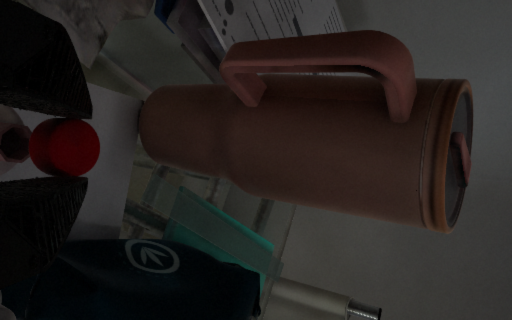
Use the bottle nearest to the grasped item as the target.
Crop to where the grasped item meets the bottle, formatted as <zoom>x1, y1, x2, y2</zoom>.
<zoom>0, 90, 140, 230</zoom>
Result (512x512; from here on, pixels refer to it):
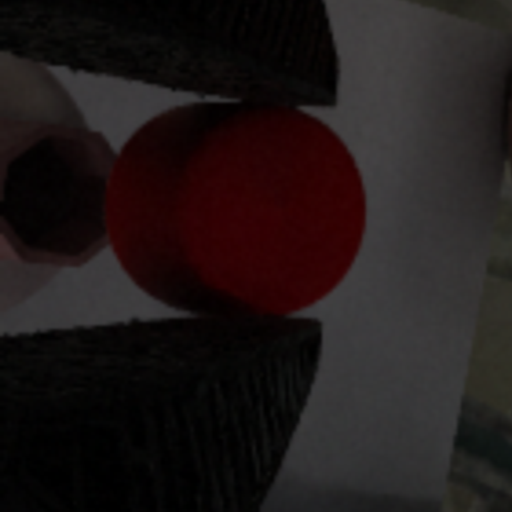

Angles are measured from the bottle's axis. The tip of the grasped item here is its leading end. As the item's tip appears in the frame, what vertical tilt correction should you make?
Tip tilted up

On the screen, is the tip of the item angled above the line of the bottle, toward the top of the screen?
No

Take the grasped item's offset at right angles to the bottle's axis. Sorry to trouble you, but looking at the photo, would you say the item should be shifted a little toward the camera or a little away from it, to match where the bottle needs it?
away

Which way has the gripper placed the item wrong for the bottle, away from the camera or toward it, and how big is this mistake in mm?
Toward the camera, 2.6 mm.
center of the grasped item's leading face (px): [201, 208]
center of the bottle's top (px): [62, 195]
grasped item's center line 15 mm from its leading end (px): [279, 210]
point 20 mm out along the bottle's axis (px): [153, 209]
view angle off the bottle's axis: 29°
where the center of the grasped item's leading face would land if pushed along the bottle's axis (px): [43, 184]
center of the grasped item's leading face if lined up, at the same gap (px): [220, 220]
